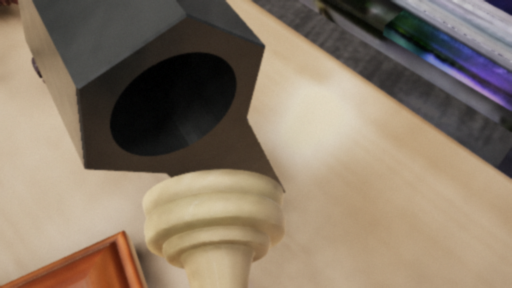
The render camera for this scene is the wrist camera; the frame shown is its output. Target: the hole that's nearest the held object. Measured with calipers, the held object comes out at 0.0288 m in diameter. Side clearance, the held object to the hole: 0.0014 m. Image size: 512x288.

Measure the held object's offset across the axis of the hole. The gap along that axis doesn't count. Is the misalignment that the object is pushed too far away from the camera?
Yes
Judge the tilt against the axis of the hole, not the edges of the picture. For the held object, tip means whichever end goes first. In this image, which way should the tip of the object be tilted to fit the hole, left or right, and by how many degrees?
Left, 25.4 degrees
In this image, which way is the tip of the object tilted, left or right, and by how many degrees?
Right, 25.4 degrees
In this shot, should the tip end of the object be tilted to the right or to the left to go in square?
It should be tilted to the left.
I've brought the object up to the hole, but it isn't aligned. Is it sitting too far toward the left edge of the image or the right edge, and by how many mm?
The left edge, 4 mm
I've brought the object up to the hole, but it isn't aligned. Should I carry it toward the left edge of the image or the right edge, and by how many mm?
The right edge, 4 mm
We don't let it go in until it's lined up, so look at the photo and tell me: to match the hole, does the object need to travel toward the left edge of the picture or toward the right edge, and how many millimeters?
Toward the right edge, 4 mm
